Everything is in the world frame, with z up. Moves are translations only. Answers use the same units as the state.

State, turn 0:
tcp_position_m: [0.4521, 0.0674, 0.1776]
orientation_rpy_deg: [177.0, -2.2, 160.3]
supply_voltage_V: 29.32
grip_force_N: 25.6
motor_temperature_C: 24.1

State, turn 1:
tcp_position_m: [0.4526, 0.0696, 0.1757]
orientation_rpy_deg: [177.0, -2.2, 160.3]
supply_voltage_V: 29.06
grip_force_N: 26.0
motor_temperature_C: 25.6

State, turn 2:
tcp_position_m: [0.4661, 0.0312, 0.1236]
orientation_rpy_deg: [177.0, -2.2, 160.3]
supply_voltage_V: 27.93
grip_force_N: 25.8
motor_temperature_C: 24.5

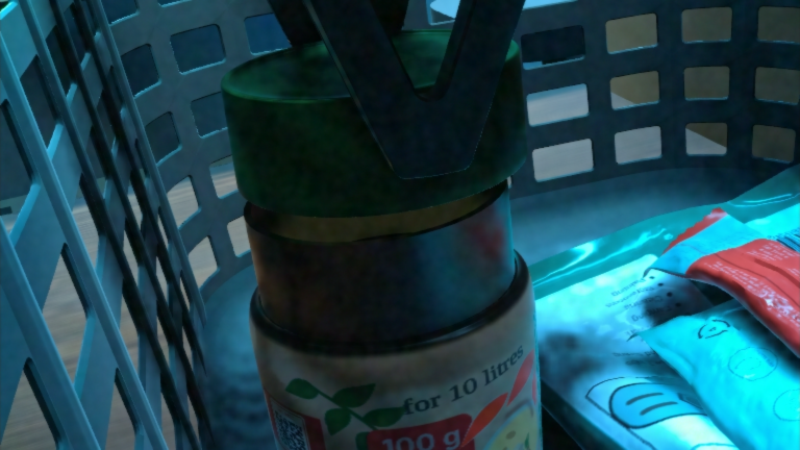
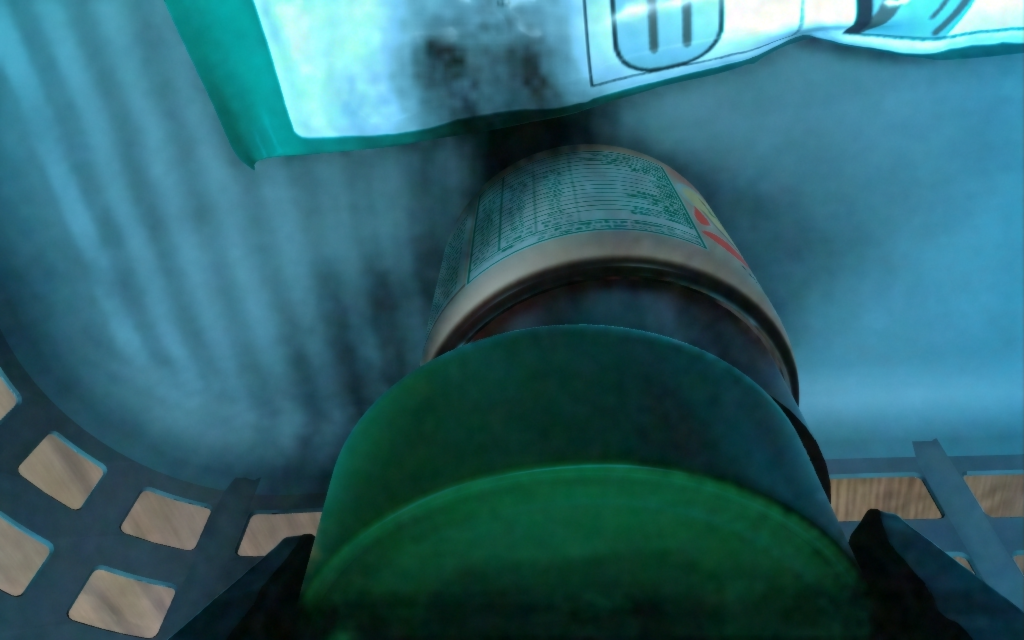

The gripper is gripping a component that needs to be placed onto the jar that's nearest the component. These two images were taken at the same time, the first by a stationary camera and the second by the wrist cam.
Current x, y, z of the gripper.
[0.4661, 0.0312, 0.1236]
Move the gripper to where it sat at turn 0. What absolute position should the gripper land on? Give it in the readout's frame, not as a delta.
[0.4521, 0.0674, 0.1776]
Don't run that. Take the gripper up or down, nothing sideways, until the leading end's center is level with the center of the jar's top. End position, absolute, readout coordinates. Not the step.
[0.4661, 0.0312, 0.1204]
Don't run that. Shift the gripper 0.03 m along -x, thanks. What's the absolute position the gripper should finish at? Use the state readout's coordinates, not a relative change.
[0.4361, 0.0312, 0.1236]
